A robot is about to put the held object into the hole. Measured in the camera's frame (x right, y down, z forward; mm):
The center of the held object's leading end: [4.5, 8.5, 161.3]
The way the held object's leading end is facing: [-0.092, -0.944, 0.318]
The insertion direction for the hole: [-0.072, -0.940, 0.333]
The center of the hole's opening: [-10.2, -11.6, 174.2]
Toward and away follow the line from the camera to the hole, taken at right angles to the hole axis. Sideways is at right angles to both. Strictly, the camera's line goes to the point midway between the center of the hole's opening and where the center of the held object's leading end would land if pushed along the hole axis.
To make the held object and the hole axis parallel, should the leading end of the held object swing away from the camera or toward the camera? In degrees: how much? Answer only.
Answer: Away, 1 degree

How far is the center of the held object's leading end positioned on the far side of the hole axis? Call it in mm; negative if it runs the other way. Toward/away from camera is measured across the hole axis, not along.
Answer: -5.3

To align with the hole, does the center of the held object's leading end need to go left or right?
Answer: Left

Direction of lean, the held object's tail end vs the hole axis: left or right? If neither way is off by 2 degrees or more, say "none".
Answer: none
